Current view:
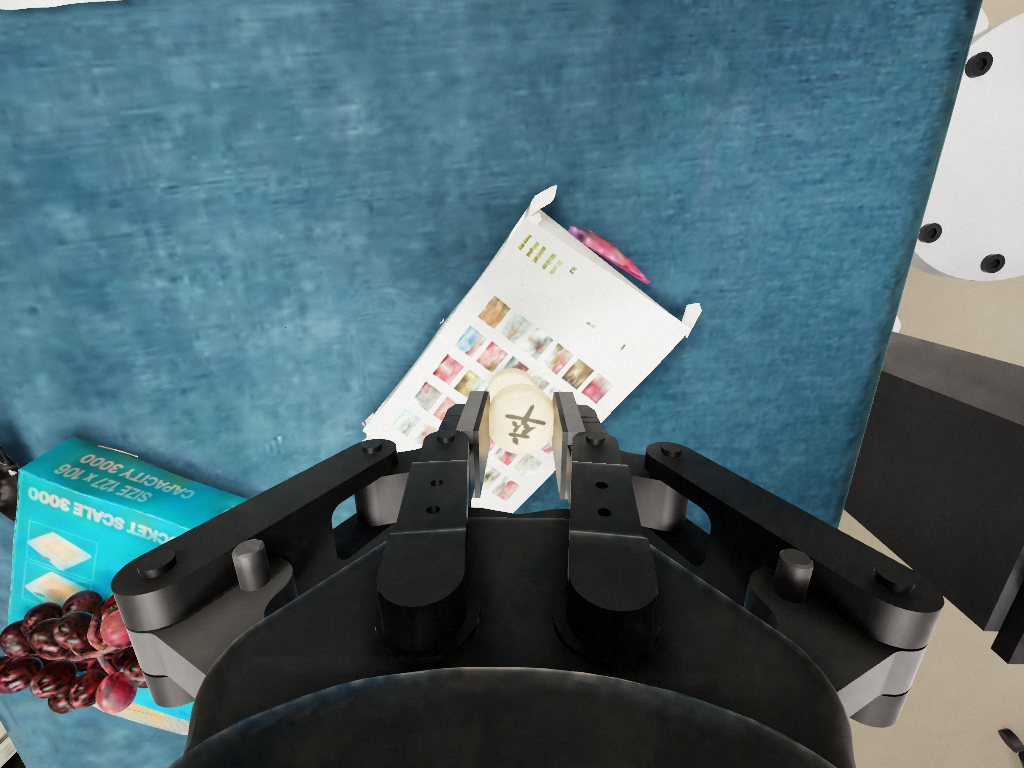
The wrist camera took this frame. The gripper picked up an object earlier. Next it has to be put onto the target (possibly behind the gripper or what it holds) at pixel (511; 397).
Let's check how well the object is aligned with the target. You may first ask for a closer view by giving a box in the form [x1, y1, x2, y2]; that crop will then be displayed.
[460, 270, 670, 480]
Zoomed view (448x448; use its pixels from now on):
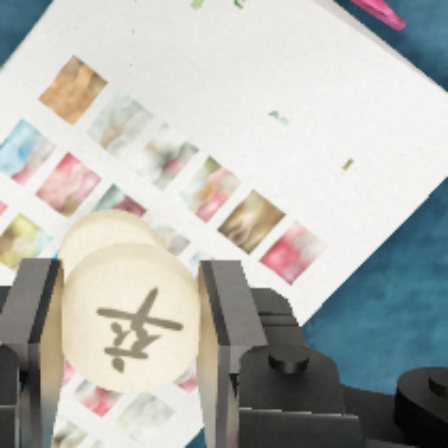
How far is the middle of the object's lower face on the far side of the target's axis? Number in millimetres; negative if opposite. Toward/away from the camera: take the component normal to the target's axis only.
-12.5
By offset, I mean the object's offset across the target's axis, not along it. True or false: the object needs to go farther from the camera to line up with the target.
True
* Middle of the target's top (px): [110, 271]
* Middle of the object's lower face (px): [130, 306]
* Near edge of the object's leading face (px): [135, 239]
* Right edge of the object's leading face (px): [201, 310]
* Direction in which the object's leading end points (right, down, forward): [0.03, -0.34, 0.94]
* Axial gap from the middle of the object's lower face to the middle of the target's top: 49.4 mm
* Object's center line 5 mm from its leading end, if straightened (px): [130, 317]
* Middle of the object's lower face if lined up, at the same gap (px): [101, 367]
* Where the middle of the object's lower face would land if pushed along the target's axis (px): [132, 221]
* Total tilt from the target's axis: 1 degree
